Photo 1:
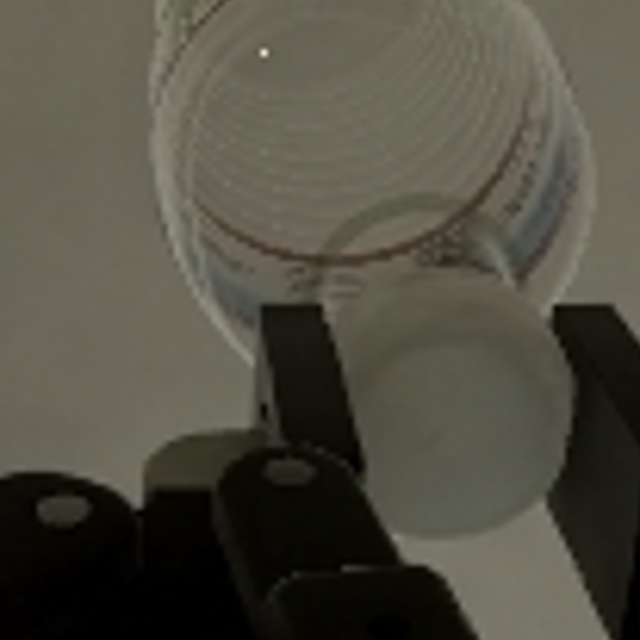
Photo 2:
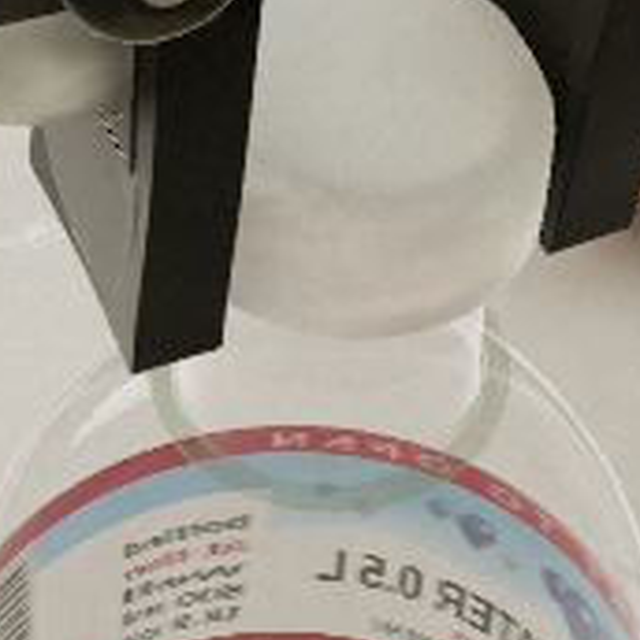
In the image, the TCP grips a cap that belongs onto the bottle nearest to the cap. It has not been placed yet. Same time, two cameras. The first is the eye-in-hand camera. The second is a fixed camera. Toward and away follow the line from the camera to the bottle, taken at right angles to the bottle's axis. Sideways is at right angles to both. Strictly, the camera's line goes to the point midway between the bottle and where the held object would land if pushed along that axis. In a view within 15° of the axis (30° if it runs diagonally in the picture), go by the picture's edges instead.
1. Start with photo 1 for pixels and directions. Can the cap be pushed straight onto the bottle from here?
Not yet. Swing the cap's tail end 3° to the far side, pivoting on its leading end. Move the cap 2 mm right. Then guide it straight on.
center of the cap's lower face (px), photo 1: [433, 386]
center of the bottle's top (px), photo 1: [432, 343]
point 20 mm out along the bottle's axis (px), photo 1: [466, 433]
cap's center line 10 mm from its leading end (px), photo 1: [450, 427]
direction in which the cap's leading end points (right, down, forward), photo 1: [0.01, -0.33, 0.94]
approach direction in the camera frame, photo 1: [0.00, -0.38, 0.93]
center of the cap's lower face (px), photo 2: [348, 189]
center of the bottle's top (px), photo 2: [336, 274]
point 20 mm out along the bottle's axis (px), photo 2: [350, 85]
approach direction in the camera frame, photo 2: [-0.12, 0.69, 0.71]
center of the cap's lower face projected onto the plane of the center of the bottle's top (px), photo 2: [343, 259]
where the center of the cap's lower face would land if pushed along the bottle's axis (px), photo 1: [422, 353]

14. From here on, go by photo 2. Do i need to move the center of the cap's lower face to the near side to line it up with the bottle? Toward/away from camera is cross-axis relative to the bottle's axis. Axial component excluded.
yes

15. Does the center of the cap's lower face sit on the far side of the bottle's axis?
yes
